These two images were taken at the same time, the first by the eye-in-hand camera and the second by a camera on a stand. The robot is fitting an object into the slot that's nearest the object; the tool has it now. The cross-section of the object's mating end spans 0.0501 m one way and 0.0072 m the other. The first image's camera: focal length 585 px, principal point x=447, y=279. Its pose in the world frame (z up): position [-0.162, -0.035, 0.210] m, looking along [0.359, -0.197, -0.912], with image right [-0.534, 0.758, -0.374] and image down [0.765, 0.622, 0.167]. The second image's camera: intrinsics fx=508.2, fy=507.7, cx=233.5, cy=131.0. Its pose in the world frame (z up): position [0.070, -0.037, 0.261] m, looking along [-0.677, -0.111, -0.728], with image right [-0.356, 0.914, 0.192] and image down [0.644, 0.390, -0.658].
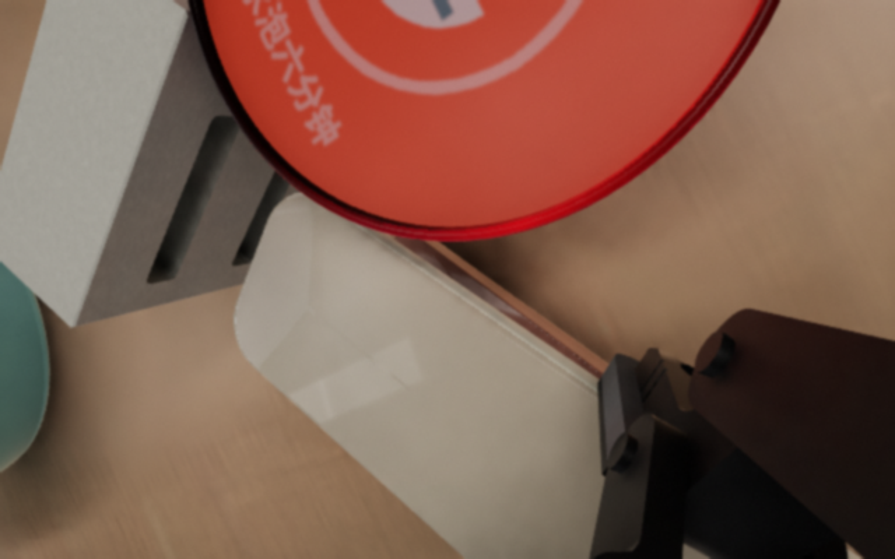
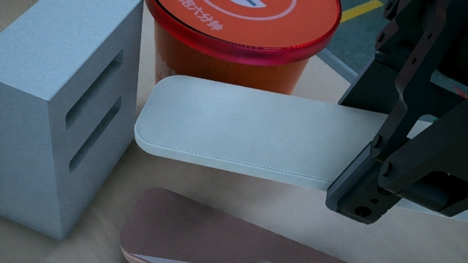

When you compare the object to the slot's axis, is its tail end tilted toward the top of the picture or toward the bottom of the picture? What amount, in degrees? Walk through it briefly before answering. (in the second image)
Leading end at x=145, y=107
50 mm back along its center line: x=249, y=128
If it were straight, that would be at x=244, y=146
The difference has a component of 18.5 px toward the top of the picture
At about 2.18 px/mm, that's 18.5 / 2.18 = 8.5 mm
Its tail end leans asin(8.5 / 50) = 10° that way, so its leading end points toward the bottom of the picture
Final answer: Up, 10 deg

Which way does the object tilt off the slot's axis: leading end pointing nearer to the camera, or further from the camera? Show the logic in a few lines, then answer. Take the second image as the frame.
If it were straight, the object would be seen about 75° from end-on
It's seen about 73° from end-on
Its tail end leans 75 - 73 = 2° nearer to the camera, so its leading end points further from the camera
Final answer: Further

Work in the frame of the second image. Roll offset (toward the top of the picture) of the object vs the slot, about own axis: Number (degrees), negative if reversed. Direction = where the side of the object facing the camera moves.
+1
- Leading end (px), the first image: x=259, y=260
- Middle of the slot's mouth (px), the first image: x=192, y=204
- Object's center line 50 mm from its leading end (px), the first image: x=399, y=370
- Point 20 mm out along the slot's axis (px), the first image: x=244, y=246
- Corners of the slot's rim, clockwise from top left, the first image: x=213, y=114, x=244, y=118, x=175, y=278, x=144, y=285
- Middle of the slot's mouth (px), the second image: x=96, y=86
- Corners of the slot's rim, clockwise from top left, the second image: x=123, y=47, x=122, y=63, x=66, y=131, x=65, y=115
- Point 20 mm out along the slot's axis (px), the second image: x=135, y=102
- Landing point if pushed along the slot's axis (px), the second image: x=96, y=88
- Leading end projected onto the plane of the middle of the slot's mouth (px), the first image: x=192, y=205
